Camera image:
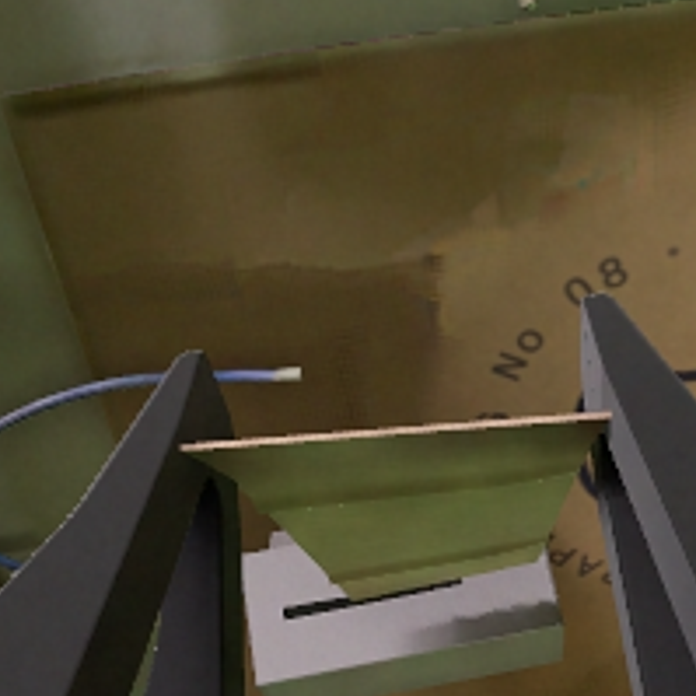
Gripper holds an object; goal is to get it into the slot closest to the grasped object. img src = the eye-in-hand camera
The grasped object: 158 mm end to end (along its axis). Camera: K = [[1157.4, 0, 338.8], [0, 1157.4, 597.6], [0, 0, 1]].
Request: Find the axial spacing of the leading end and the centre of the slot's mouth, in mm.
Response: 22.5 mm

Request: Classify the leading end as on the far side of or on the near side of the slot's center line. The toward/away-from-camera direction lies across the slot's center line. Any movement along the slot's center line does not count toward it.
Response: Near side

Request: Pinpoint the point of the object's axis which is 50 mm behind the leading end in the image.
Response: (435, 553)

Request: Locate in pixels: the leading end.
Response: (444, 580)

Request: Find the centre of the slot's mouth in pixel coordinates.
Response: (372, 596)

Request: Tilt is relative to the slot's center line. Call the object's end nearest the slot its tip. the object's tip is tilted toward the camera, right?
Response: no

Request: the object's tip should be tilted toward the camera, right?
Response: yes

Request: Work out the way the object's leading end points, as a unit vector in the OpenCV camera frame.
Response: [0.12, 0.09, 0.99]

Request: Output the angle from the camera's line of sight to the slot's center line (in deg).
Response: 22 degrees

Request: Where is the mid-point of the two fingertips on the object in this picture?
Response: (396, 361)
